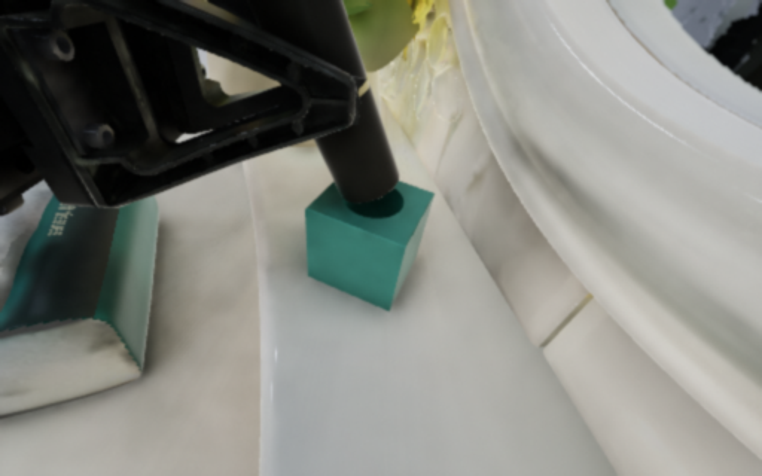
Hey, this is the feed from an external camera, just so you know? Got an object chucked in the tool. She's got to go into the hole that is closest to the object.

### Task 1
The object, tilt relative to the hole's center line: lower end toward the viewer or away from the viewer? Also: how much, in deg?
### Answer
1° toward
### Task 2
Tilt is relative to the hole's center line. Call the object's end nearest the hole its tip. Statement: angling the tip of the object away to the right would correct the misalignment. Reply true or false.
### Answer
false
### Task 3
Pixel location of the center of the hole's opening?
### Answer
(373,198)
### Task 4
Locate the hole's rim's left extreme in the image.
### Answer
(342,194)
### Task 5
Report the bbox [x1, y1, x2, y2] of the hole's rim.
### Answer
[342, 180, 404, 218]
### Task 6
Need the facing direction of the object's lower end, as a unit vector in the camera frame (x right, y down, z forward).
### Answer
[0.31, 0.72, 0.62]
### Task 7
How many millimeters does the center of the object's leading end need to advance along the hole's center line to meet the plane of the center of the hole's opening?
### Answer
5.9 mm
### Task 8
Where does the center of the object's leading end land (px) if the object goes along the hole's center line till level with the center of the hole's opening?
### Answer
(368,196)
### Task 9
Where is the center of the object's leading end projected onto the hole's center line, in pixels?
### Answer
(375,186)
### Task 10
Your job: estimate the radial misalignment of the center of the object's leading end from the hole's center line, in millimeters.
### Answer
2.1
